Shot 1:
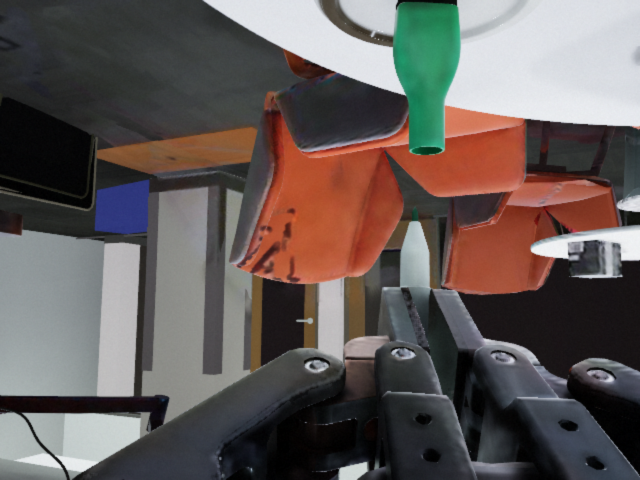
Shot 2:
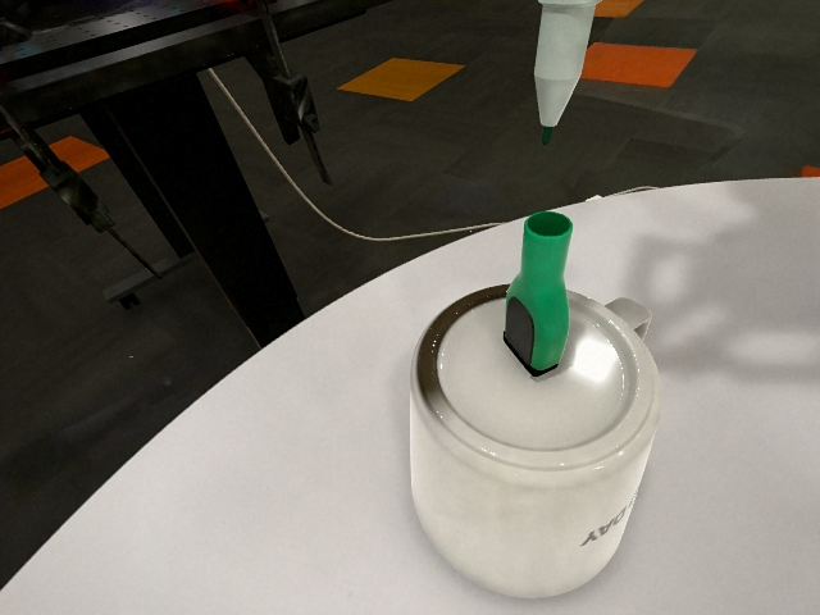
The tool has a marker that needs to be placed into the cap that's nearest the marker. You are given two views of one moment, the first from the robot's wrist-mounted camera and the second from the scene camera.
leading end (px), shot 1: x=415, y=205
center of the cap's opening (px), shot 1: x=426, y=150
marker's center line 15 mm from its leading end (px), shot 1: x=414, y=255
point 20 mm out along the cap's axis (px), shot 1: x=427, y=216
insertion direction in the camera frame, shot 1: [0.02, -0.99, 0.12]
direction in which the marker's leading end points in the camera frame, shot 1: [0.04, -0.98, 0.21]
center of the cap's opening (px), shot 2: x=548, y=223
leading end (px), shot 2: x=544, y=149
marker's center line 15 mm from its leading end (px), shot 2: x=558, y=67
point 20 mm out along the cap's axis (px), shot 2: x=560, y=139
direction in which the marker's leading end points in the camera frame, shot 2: [0.05, 0.74, 0.68]
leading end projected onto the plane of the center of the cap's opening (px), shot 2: x=536, y=217
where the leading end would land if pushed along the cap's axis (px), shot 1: x=414, y=150
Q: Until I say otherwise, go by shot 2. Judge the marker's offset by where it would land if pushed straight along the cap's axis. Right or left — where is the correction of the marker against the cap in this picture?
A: Right
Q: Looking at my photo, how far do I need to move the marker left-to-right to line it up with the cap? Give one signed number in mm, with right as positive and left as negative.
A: +3 mm
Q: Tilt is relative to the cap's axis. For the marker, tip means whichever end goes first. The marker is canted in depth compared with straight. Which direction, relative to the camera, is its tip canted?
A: Toward the camera
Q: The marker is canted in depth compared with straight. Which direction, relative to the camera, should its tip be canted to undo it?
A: Away from the camera
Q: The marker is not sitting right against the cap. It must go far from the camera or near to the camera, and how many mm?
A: Near to the camera, by 2 mm.
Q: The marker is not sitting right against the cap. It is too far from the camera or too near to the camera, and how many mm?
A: Too far from the camera, by 2 mm.
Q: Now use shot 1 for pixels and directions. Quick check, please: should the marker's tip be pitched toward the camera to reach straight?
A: Yes
